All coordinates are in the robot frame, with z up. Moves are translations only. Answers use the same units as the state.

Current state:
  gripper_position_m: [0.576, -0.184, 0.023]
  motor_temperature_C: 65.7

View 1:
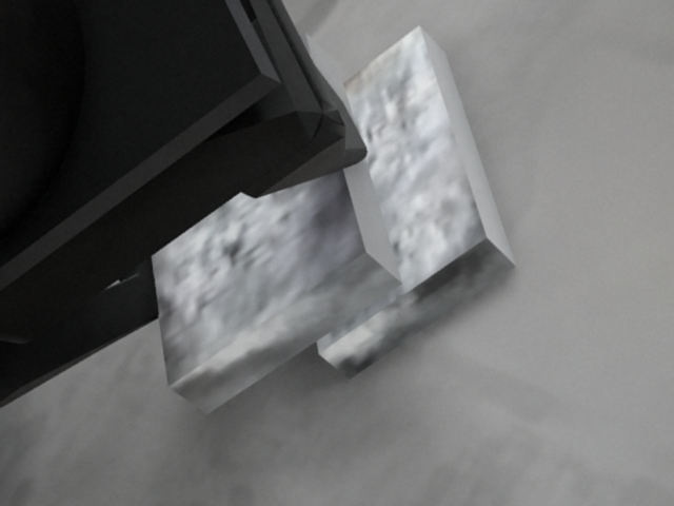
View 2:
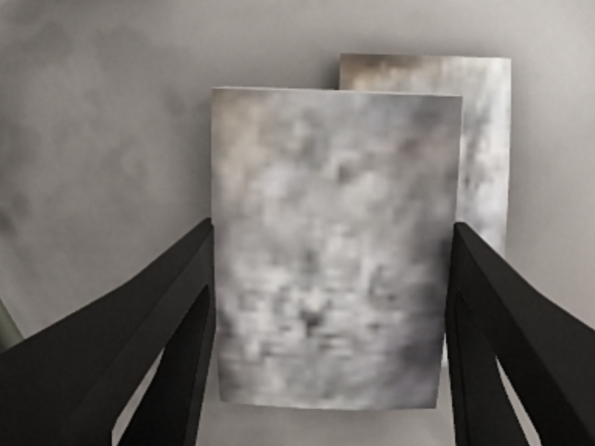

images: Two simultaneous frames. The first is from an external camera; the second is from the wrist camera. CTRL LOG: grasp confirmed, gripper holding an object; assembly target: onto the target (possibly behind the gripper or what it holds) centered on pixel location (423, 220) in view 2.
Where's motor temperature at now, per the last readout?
65.7 C
